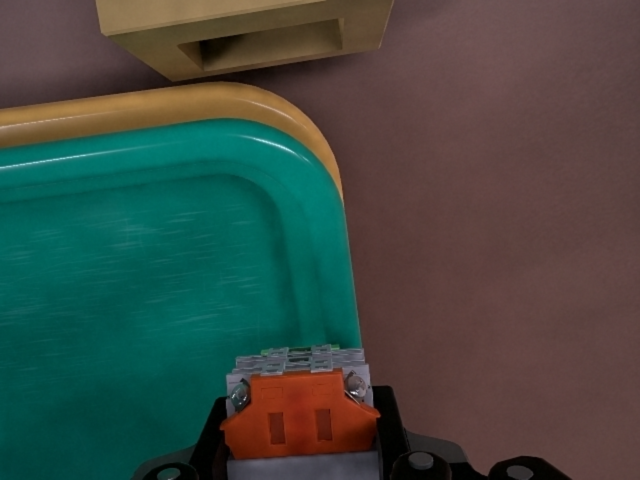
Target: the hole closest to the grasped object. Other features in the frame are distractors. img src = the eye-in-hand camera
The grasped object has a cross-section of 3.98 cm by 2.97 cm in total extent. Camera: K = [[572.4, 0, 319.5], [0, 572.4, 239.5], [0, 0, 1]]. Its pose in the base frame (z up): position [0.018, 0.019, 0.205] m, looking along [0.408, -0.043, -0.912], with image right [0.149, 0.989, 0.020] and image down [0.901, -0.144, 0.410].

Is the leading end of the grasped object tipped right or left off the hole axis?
Right

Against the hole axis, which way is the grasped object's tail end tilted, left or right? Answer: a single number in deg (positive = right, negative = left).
-4

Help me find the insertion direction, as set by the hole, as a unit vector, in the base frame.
[-0.94, 0.00, -0.34]

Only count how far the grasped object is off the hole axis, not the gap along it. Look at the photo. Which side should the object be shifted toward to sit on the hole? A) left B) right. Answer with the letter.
B

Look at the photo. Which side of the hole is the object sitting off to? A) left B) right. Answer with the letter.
A

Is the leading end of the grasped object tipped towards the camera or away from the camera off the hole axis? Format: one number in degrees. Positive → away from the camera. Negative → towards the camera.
+1

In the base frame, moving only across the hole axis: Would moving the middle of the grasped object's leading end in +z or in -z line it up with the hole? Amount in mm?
-z, 1.9 mm

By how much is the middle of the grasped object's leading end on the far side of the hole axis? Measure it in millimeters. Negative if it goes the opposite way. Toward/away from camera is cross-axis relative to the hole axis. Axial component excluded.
-1.6

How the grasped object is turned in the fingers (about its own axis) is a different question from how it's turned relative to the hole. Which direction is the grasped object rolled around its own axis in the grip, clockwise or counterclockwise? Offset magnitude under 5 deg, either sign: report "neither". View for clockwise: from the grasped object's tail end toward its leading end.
neither

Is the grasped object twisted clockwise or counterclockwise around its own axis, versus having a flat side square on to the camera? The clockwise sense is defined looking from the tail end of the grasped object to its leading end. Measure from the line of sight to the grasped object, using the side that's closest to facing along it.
Counterclockwise

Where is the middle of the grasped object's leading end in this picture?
(298, 356)

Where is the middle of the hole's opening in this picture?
(266, 47)

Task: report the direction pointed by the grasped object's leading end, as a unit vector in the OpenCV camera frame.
[-0.07, -1.00, -0.06]

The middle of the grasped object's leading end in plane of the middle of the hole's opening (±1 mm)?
No

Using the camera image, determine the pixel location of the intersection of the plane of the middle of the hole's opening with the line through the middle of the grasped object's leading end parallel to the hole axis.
(250, 47)
